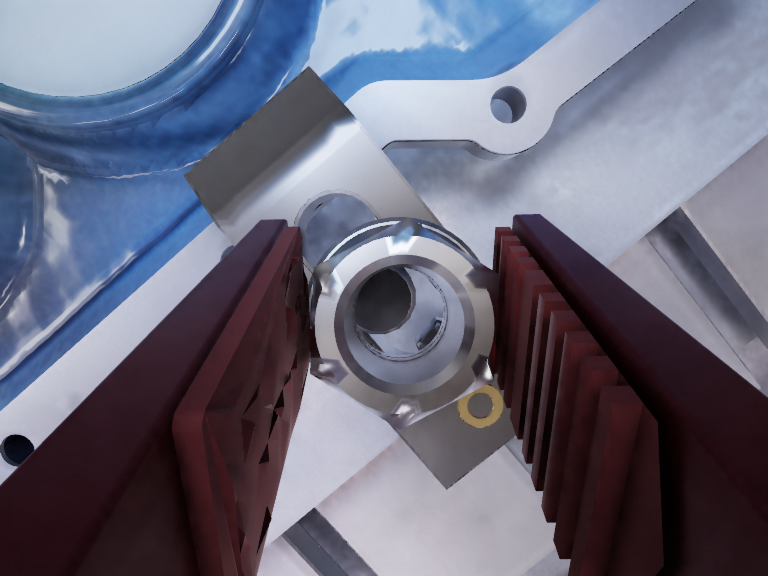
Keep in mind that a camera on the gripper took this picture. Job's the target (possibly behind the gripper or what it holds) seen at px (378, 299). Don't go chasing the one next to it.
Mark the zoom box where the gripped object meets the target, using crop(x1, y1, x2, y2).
crop(250, 170, 550, 470)
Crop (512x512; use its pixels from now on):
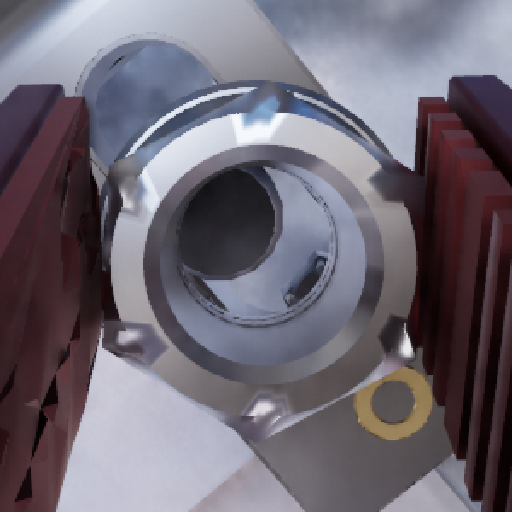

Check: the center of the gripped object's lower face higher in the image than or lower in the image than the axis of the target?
lower

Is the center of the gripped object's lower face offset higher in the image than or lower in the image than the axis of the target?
lower

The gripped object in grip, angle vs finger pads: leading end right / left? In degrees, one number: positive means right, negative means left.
-0.4

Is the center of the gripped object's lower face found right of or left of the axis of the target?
right

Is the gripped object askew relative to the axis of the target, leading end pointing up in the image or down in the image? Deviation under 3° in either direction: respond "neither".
down

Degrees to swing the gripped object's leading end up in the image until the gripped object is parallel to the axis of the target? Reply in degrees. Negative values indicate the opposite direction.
5.8

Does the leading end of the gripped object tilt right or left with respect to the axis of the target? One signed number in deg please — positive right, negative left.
1.4

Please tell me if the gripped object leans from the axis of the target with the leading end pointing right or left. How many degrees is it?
1.4° right
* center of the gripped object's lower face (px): (254, 241)
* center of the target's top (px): (218, 221)
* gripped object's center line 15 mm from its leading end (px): (259, 253)
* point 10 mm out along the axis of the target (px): (220, 235)

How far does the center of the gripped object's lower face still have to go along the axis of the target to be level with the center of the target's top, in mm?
Unclear from nearly end-on: roughly 0 to 11 mm. A look from the side would settle it.
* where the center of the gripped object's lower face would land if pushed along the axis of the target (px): (249, 227)
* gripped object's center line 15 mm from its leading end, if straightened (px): (263, 271)
